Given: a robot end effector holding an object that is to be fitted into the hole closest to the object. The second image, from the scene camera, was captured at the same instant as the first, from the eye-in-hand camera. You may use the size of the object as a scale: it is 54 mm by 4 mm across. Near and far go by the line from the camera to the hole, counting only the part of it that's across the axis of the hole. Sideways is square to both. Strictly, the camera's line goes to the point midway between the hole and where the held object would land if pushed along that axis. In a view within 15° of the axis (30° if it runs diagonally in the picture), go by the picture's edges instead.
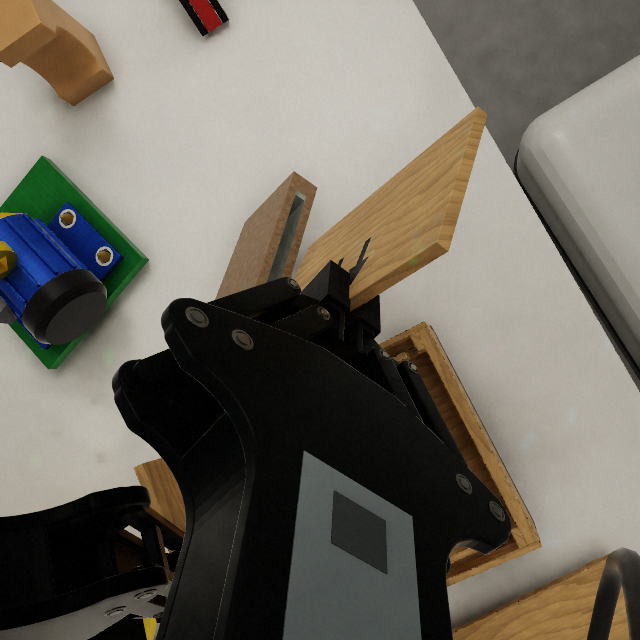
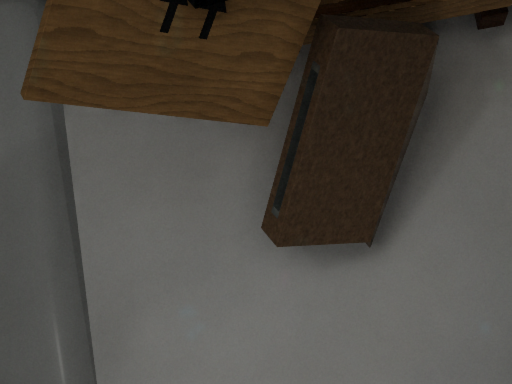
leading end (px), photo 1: [289, 301]
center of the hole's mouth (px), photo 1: [285, 243]
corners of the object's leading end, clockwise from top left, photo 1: [308, 246], [316, 252], [267, 363], [257, 357]
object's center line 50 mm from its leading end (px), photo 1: [371, 240]
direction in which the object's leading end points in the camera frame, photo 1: [-0.53, 0.34, 0.77]
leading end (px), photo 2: [293, 57]
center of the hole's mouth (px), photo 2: [294, 142]
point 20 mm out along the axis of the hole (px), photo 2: [245, 141]
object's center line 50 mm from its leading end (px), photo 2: [164, 36]
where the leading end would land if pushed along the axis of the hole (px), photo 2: [308, 57]
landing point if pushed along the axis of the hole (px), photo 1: [280, 308]
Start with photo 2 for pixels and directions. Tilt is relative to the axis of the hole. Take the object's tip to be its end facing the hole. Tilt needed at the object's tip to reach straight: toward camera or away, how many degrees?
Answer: Toward, 4°
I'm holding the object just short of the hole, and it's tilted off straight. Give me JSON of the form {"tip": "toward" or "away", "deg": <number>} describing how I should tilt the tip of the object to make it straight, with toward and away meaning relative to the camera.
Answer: {"tip": "toward", "deg": 4}
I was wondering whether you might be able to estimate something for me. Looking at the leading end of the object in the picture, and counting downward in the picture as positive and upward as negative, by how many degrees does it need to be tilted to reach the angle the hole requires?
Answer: -5°
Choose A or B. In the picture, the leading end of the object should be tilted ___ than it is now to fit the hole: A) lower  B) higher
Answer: B
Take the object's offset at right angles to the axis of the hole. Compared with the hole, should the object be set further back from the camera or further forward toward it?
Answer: Further back
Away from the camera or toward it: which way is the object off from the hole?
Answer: toward
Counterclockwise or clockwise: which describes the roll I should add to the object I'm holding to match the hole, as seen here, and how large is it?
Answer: Counterclockwise, 5°.
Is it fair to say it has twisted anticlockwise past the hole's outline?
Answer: No
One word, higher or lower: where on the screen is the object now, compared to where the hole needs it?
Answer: higher
